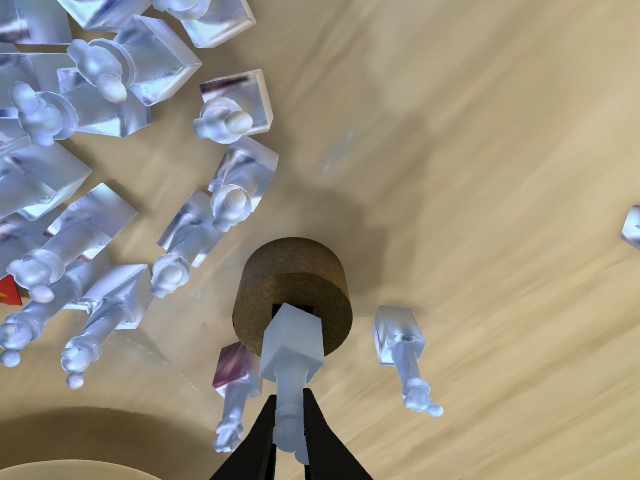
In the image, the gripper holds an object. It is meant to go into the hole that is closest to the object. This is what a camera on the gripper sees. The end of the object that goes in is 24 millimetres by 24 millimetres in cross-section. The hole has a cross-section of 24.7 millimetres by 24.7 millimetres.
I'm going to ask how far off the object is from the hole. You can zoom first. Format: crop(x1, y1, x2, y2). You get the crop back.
crop(190, 270, 380, 460)
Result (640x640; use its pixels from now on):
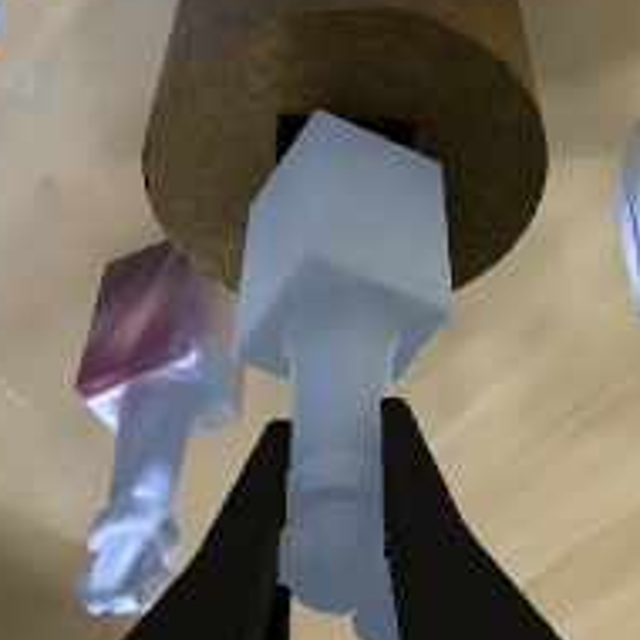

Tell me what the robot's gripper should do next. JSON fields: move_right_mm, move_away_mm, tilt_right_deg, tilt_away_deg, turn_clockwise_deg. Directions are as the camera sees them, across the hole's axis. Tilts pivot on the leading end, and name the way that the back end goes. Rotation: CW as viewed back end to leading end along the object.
{"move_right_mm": 0.2, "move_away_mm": -1.5, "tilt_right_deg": 0, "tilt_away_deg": 1, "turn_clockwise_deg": -25}

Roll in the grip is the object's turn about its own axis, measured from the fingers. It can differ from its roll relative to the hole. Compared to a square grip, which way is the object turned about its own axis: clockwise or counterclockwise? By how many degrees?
29.8° clockwise

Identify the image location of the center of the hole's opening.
[347, 175]

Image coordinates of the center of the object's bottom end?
[345, 183]

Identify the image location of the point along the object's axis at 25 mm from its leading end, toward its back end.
[342, 295]

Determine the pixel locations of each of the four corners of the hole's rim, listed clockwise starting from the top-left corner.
[277, 112], [428, 121], [412, 233], [269, 226]

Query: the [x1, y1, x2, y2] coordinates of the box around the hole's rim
[269, 112, 428, 233]

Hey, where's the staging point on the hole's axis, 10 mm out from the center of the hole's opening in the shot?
[346, 217]

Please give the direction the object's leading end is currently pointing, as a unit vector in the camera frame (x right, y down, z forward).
[-0.05, -0.46, 0.89]

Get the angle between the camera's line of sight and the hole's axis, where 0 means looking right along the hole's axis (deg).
41.2

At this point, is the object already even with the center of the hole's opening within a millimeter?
yes

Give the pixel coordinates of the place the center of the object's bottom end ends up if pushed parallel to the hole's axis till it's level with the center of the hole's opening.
[345, 181]

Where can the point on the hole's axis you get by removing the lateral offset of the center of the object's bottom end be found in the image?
[347, 177]
